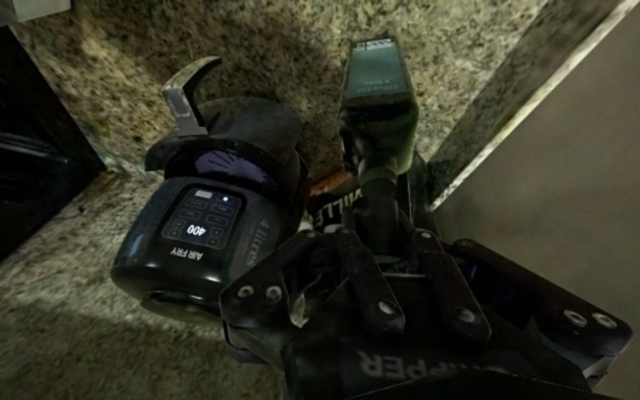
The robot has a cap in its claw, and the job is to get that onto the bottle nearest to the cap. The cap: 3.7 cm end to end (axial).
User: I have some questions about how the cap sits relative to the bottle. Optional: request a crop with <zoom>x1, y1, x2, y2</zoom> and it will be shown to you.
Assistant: <zoom>260, 110, 420, 270</zoom>
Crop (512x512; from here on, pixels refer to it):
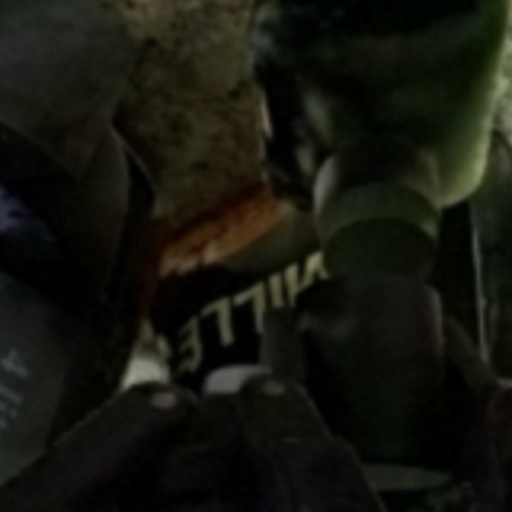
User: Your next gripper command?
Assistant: Tilt the cap's rear end 18° toward the viewer, pivoting on its leading end. Shift the cap 4 mm to the right and 8 mm away from the viewer. Then push it straight on.
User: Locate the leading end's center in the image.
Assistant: [364, 302]
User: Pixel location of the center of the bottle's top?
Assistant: [378, 259]
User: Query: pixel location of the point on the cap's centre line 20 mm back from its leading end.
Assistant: [367, 392]
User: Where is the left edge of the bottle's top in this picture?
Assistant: [321, 261]
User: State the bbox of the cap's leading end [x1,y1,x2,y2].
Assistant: [293, 272, 438, 328]
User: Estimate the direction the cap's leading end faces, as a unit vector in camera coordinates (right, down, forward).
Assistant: [0.06, -0.91, 0.40]
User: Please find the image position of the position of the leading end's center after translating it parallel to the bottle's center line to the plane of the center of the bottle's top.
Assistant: [362, 236]
